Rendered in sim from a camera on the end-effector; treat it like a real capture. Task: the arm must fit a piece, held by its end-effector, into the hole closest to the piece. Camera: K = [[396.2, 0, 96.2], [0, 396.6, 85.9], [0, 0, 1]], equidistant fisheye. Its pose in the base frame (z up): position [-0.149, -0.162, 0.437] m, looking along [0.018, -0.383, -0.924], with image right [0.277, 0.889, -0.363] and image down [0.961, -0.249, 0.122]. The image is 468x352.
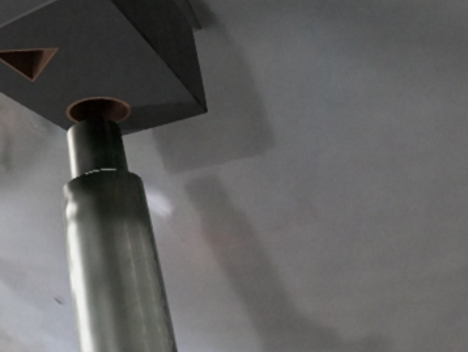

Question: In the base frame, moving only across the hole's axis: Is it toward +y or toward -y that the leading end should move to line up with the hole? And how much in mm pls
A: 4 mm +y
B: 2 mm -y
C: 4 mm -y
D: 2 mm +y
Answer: A
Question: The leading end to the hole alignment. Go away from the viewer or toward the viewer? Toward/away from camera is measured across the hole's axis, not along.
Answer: toward
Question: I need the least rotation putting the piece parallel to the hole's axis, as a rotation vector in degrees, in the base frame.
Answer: [6, 7, -9]
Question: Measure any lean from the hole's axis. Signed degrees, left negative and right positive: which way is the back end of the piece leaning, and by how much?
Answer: +6°
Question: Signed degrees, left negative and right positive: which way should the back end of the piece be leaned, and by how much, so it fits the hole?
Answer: -6°
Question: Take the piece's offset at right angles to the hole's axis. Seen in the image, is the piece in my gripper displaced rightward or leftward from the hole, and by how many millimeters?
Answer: Leftward, 2 mm
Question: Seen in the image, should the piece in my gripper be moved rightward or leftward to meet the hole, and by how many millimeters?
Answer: Rightward, 2 mm
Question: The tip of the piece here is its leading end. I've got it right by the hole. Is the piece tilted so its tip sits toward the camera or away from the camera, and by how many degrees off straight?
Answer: Tip away from the camera, 11°
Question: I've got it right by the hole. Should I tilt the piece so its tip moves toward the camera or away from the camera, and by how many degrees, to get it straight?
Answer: Tip toward the camera, 11°
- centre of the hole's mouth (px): x=98, y=112
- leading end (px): x=93, y=134
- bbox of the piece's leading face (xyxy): [66, 118, 120, 149]
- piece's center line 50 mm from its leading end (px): x=119, y=299
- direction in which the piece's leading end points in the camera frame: [-0.13, -0.74, 0.66]
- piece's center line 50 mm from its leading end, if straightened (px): x=98, y=304
